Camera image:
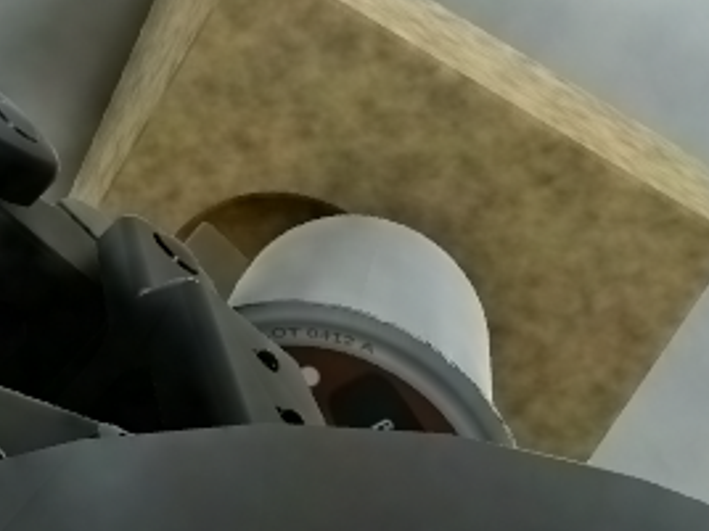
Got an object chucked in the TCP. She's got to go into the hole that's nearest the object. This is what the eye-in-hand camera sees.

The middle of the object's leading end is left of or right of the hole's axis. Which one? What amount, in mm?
Right, 11.7 mm
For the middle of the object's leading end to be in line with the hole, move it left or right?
Left
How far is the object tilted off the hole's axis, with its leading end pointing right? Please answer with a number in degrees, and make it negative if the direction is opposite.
1
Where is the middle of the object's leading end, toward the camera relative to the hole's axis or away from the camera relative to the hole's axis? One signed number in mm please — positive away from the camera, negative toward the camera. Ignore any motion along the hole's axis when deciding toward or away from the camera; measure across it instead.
-12.5
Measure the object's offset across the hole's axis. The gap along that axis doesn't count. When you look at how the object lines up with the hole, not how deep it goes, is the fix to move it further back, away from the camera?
Yes
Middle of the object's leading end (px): (359, 335)
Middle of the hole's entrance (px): (280, 326)
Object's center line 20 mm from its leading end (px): (338, 405)
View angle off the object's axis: 27°
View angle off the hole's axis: 27°
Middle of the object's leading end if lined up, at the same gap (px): (258, 383)
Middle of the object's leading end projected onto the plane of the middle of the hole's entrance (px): (373, 281)
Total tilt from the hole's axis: 1°
